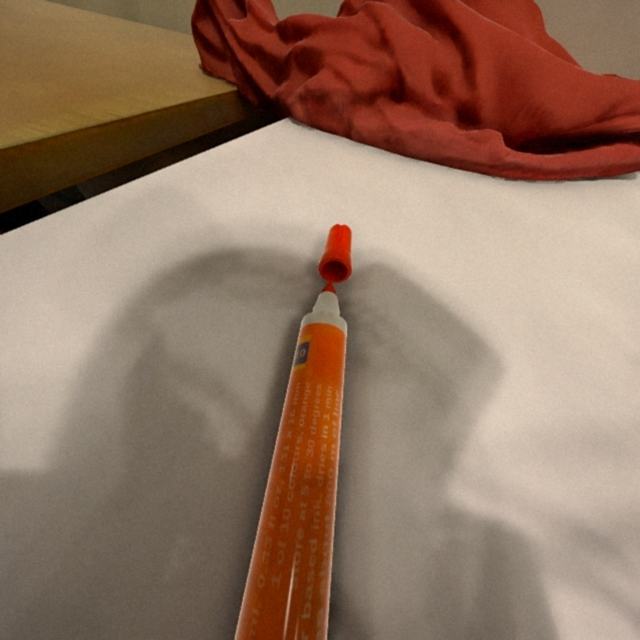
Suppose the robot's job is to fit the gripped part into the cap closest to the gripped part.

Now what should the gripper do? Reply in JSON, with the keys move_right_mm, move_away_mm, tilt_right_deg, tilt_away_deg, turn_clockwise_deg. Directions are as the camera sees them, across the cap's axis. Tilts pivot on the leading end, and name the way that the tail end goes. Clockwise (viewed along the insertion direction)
{"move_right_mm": 1.1, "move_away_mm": -1.5, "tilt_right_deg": -1, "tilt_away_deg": 2, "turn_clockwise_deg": 0}

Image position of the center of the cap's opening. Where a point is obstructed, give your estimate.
[334, 271]

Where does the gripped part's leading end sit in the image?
[330, 282]

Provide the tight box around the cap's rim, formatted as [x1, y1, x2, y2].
[321, 261, 347, 280]

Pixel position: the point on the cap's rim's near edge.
[336, 261]

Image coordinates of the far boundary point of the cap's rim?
[333, 280]

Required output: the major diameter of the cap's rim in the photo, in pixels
26 px

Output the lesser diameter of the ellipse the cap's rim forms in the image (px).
19 px

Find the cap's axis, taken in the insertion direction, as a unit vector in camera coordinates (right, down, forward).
[0.14, -0.81, 0.57]

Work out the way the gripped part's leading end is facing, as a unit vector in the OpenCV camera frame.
[0.12, -0.80, 0.59]

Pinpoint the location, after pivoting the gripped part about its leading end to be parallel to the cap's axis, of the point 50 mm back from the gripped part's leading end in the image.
[310, 405]

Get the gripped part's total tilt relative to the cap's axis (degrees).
2°
